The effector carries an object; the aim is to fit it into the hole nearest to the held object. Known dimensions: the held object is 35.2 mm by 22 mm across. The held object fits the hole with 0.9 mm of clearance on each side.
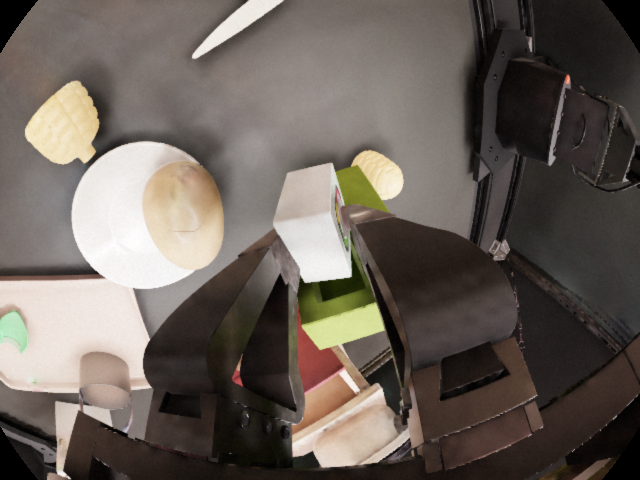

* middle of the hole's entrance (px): [333, 263]
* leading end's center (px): [329, 251]
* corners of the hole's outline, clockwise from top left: [304, 245], [347, 230], [369, 286], [316, 304]
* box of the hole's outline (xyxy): [304, 230, 369, 304]
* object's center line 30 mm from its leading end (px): [310, 201]
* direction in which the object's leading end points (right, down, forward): [0.28, 0.68, 0.68]
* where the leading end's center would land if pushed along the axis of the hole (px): [330, 255]
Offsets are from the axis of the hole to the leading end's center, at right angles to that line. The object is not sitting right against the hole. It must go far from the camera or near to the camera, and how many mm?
Near to the camera, by 5.4 mm.
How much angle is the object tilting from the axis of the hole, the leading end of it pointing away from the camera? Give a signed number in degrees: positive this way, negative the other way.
-1
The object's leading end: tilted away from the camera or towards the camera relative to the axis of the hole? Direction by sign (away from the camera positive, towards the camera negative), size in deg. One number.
-1
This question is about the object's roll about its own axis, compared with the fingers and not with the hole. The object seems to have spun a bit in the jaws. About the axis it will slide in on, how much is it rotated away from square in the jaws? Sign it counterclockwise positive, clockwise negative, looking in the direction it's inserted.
-7°
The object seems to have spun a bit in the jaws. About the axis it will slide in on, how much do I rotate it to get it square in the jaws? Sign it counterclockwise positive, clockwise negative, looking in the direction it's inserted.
7°
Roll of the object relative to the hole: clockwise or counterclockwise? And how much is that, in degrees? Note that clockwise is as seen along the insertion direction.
clockwise, 14°
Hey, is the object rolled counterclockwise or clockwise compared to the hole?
clockwise
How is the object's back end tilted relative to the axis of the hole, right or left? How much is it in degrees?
left, 1°
